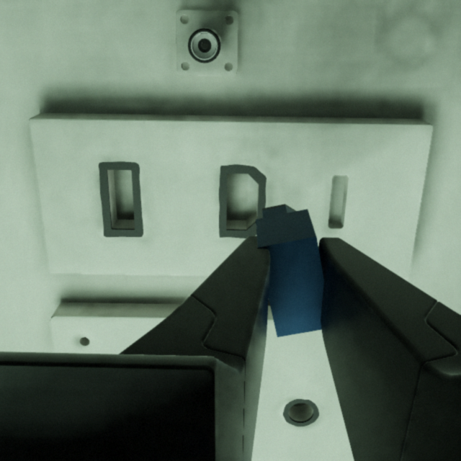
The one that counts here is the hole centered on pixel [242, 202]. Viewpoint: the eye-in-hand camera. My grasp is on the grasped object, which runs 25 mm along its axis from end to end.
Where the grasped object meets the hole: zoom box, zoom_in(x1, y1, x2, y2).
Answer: zoom_in(180, 120, 390, 330)
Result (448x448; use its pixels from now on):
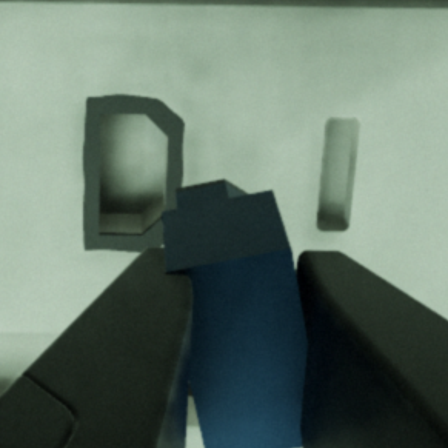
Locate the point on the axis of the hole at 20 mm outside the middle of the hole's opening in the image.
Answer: (135, 229)
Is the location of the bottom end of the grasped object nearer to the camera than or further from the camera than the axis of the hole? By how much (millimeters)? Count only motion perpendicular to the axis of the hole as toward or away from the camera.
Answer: nearer, 0.4 mm
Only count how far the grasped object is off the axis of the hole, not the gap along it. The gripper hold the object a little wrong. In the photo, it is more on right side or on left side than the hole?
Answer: Right side
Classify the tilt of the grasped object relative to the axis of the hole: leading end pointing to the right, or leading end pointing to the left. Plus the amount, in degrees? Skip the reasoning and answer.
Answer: right, 1°
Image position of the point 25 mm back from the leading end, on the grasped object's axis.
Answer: (247, 358)
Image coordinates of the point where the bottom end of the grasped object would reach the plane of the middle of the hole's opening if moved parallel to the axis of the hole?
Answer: (206, 162)
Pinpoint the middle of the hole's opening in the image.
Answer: (133, 176)
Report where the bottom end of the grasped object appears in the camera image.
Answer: (227, 251)
